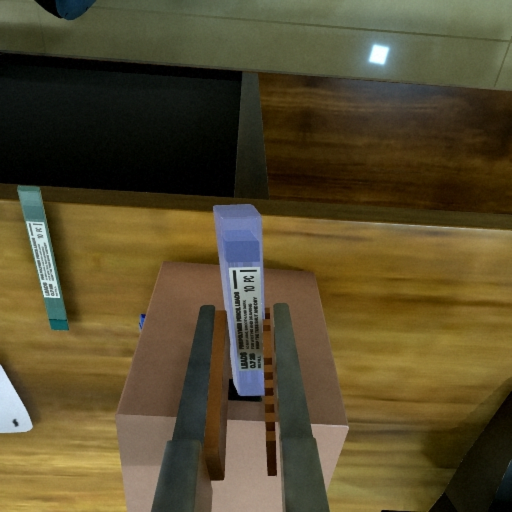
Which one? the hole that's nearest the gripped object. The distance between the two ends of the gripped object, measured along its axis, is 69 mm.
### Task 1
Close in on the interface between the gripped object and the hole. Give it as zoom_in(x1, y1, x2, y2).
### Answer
zoom_in(170, 290, 330, 450)
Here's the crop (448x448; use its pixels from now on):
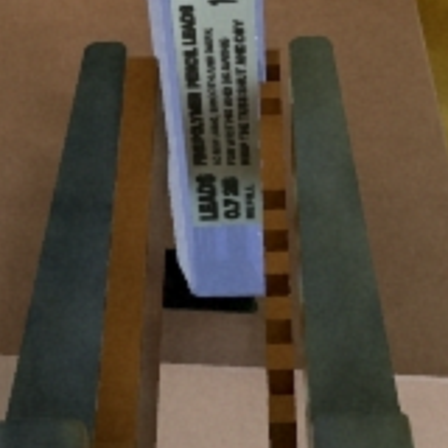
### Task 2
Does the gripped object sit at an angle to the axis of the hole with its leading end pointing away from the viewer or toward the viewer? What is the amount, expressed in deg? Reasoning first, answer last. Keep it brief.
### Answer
Leading end at (224, 276)
30 mm back along its center line: (211, 104)
If it were straight, that would be at (251, 76)
The difference has a component of 28.9 px toward the viewer
At about 6.8 px/mm, that's 28.9 / 6.8 = 4.2 mm
Its back end leans asin(4.2 / 30) = 8° that way, so its leading end points away from the viewer
=> 8° away
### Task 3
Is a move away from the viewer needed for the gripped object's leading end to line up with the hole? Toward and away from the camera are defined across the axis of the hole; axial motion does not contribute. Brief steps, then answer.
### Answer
Leading end at (224, 276), hole at (195, 279)
Gap along the axis ≈ 4.2 mm
Pushed straight in, it lands at (220, 300)
Its miss has a component of 17.7 px toward the viewer
Scale that way ≈ 6.97 px/mm
Offset = 17.7 / 6.97 = 2.5 mm
=> Yes
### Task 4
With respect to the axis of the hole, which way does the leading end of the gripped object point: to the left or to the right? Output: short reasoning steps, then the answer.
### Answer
Leading end at (224, 276)
30 mm back along its center line: (211, 104)
If it were straight, that would be at (251, 76)
The difference has a component of 36.3 px to the left
At about 10.12 px/mm, that's 36.3 / 10.12 = 3.6 mm
Its back end leans asin(3.6 / 30) = 7° that way, so its leading end points to the right
=> Right
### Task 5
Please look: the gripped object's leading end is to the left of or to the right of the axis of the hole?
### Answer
Right
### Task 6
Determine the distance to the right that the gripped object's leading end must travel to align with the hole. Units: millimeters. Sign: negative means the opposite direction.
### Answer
-3.2
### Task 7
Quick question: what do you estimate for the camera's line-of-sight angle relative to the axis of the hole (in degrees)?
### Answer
40
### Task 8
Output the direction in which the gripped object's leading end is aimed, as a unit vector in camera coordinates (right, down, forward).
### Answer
[0.03, 0.76, 0.65]
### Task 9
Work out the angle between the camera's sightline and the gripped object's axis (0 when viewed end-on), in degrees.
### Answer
32
